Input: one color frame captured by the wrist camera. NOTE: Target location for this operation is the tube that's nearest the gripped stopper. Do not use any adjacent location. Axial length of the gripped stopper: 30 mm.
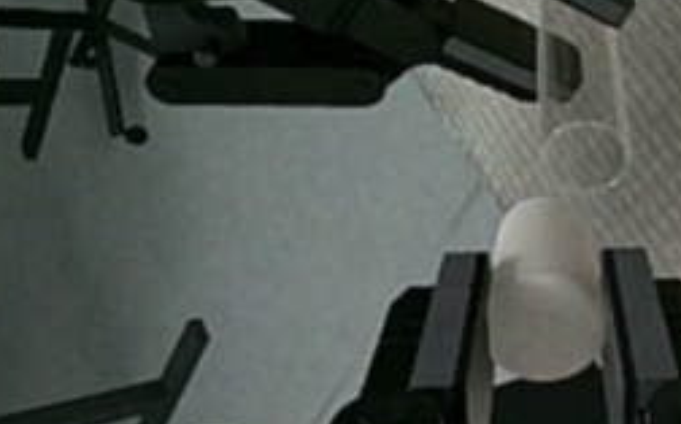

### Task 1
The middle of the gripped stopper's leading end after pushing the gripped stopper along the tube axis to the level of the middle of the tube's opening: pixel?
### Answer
(543, 121)
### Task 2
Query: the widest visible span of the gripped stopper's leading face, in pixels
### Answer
91
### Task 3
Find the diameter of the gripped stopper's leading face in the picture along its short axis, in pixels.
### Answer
79
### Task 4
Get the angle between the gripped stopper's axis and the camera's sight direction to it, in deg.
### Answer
29
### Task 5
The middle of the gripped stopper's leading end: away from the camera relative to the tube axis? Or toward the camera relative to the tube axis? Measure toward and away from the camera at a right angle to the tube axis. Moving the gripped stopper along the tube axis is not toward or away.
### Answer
toward
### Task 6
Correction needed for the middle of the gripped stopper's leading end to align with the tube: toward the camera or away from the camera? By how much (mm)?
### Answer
10.9 mm away
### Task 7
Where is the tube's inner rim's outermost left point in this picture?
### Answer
(544, 161)
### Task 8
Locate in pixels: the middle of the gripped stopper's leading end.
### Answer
(544, 234)
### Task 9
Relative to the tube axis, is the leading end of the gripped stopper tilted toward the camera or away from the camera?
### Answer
away
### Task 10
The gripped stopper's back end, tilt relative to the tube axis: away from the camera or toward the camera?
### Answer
toward
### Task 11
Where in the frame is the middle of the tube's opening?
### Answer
(585, 159)
